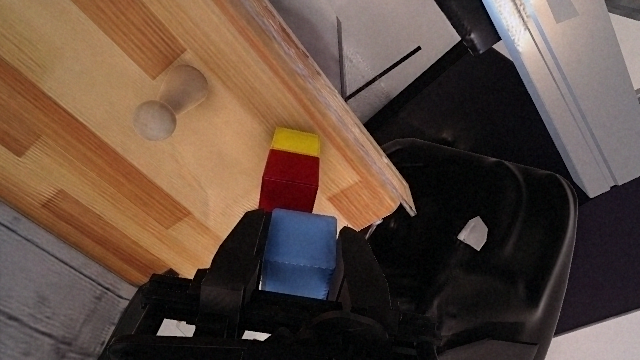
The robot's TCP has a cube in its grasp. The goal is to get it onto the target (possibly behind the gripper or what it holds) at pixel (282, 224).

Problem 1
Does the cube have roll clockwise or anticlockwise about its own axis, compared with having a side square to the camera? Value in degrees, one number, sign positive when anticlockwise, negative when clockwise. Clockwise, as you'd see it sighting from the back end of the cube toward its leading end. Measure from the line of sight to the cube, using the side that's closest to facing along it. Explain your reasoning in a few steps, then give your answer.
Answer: Across its leading end, its midline runs from [271, 227] to [331, 236]
Square to the camera, that would run from [271, 228] to [331, 235]
So it's rolled about 2° clockwise
So: -2
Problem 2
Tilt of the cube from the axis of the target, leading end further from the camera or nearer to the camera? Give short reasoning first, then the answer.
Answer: Leading end at [301, 231]
20 mm back along its center line: [297, 266]
If it were straight, that would be at [298, 262]
The difference has a component of 4.2 px further from the camera
At about 1.56 px/mm, that's 4.2 / 1.56 = 2.7 mm
Its back end leans asin(2.7 / 20) = 8° that way, so its leading end points nearer to the camera
So: Nearer
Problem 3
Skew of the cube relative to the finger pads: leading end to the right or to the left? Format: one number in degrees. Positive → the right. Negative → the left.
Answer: 0
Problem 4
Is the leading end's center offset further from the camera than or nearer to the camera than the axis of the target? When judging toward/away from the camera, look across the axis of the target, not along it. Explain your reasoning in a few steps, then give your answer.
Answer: Leading end at [301, 231], target at [282, 224]
Gap along the axis ≈ 22.0 mm
Pushed straight on, it lands at [304, 203]
Its miss has a component of 23.1 px nearer to the camera
Scale that way ≈ 1.4 px/mm
Offset = 23.1 / 1.4 = 16.5 mm
So: Nearer
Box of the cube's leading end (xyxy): [269, 207, 337, 253]
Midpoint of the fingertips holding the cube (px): [301, 239]
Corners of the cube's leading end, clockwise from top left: [273, 207], [337, 216], [326, 253], [269, 245]
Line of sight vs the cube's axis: 50°
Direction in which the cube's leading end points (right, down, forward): [0.05, -0.67, 0.74]
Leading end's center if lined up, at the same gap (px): [278, 253]
